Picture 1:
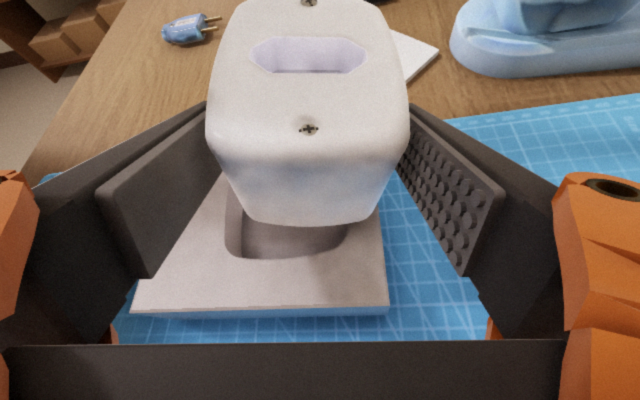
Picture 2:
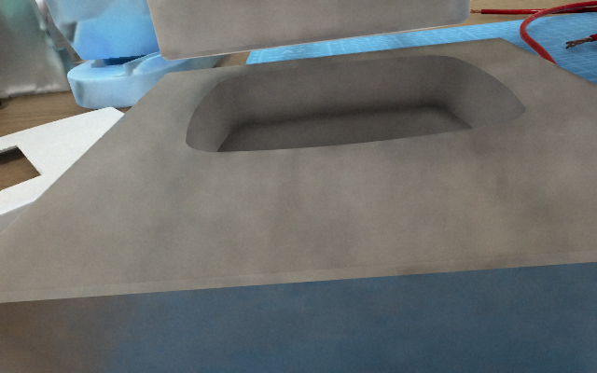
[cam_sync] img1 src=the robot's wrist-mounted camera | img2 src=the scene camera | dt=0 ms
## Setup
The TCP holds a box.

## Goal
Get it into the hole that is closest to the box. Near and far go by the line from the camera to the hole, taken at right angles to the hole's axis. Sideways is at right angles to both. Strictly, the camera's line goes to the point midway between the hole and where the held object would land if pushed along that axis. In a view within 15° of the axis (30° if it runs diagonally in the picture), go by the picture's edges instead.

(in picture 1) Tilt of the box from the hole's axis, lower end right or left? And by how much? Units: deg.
12° left
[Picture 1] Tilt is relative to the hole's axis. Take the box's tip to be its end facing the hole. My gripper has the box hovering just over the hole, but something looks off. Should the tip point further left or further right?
Further right.
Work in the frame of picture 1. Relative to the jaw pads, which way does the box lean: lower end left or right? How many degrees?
0°
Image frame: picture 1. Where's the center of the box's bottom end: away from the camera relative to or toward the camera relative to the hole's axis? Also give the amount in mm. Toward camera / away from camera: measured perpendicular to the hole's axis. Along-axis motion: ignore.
1.5 mm away
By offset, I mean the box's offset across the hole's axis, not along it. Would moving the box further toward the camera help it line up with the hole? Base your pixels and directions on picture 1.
Yes
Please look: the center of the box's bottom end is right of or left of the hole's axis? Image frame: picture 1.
right
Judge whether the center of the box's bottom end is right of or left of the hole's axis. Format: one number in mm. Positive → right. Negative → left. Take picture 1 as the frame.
16.0
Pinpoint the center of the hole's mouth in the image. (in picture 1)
[286, 178]
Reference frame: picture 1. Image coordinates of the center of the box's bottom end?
[309, 150]
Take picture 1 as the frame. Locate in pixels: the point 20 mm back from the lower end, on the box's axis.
[309, 118]
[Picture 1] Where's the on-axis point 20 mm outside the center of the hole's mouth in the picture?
[273, 154]
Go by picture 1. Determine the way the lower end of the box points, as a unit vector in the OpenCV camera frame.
[-0.03, 0.49, 0.87]
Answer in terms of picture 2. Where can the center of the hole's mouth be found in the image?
[342, 93]
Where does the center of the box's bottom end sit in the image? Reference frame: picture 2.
[311, 43]
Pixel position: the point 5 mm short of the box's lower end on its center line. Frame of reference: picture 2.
[309, 24]
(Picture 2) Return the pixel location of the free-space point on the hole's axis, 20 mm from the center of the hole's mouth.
[338, 15]
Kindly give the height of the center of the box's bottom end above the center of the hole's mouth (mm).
11.0
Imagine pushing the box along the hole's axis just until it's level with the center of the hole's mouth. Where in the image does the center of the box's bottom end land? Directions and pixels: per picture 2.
[314, 80]
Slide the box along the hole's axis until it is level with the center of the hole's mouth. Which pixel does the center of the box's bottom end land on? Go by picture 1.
[314, 163]
